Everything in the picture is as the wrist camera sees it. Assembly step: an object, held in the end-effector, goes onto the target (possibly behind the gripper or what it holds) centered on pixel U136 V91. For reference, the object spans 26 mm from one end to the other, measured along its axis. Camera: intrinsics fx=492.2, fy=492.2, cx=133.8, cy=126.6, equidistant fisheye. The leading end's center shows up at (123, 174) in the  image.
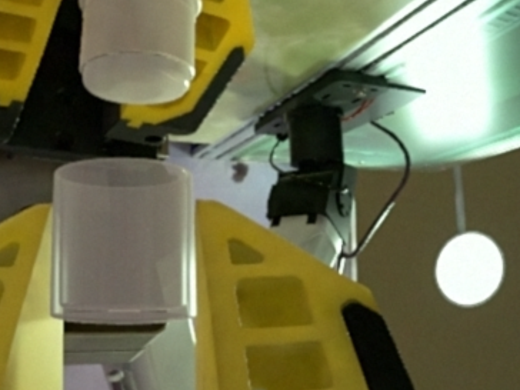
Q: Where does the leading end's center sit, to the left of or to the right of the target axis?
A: Left
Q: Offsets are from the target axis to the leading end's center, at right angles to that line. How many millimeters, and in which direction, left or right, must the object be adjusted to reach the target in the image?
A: 2.1 mm, right
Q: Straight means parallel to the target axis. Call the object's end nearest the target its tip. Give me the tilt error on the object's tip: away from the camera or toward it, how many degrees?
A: Away from the camera, 2°
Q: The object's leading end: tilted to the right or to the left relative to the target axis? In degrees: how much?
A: Left, 2°
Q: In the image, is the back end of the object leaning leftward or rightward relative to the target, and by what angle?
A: Rightward, 2°
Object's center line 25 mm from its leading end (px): (123, 311)
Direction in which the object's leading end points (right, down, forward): [0.00, -0.95, 0.31]
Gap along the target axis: 16.2 mm
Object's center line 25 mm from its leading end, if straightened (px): (119, 310)
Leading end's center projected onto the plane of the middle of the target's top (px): (126, 91)
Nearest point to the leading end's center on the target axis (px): (134, 174)
